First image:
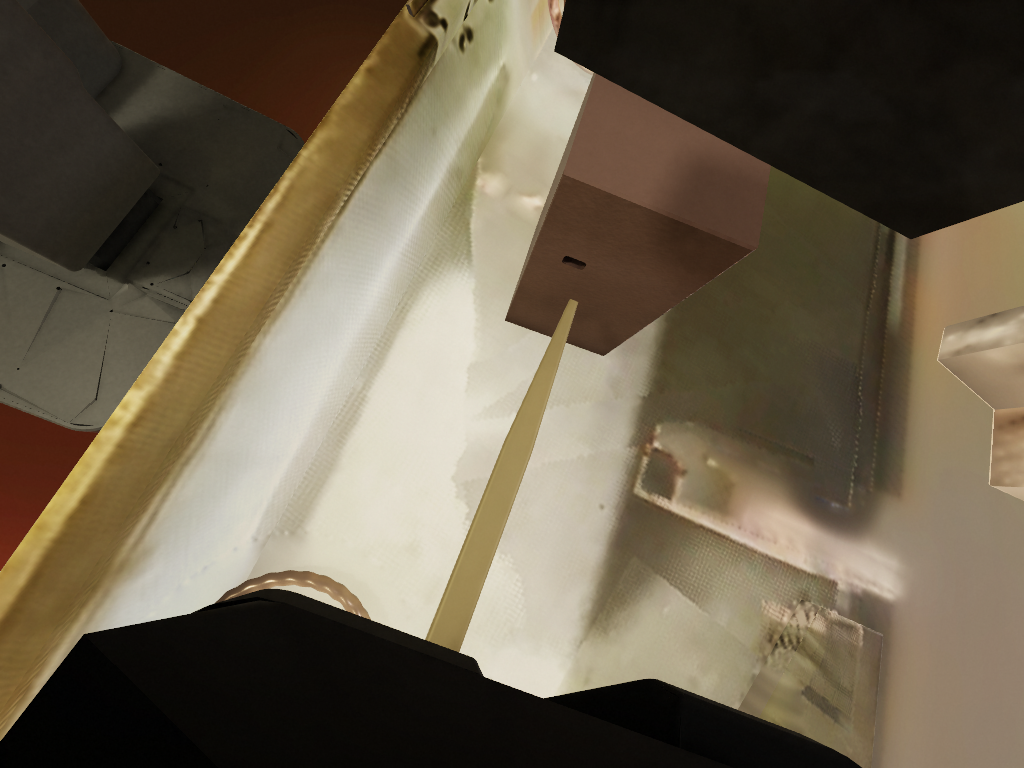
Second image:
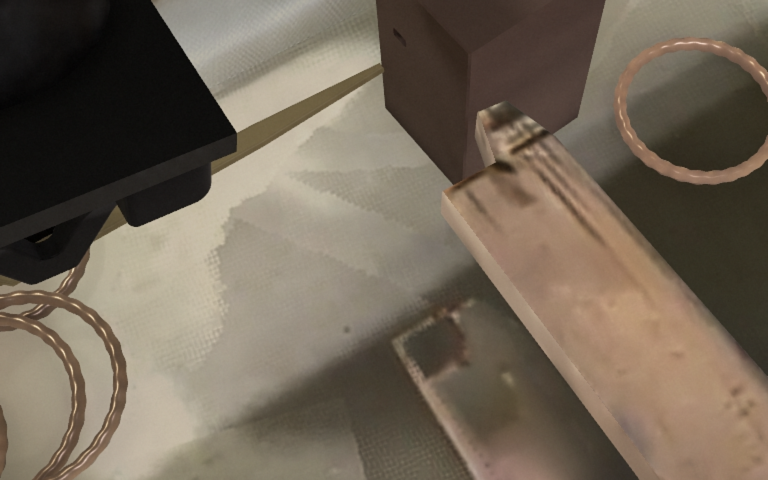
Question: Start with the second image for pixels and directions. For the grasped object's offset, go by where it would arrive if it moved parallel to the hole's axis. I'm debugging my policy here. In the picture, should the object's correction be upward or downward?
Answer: Upward
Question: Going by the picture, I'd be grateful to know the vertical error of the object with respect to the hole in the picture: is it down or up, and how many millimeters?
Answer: Down, 4 mm
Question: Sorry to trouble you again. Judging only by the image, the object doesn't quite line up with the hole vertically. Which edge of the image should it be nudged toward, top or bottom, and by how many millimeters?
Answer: Top, 4 mm
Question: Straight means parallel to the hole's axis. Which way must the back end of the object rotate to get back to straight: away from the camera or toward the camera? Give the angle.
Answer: Toward the camera, 2°
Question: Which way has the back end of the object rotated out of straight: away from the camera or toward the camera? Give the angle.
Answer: Away from the camera, 2°
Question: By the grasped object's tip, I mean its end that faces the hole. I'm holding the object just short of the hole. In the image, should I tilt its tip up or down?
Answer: Up
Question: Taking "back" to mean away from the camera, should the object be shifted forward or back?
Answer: forward
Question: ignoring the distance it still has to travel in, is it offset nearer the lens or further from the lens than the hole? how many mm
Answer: further from the lens, 1 mm
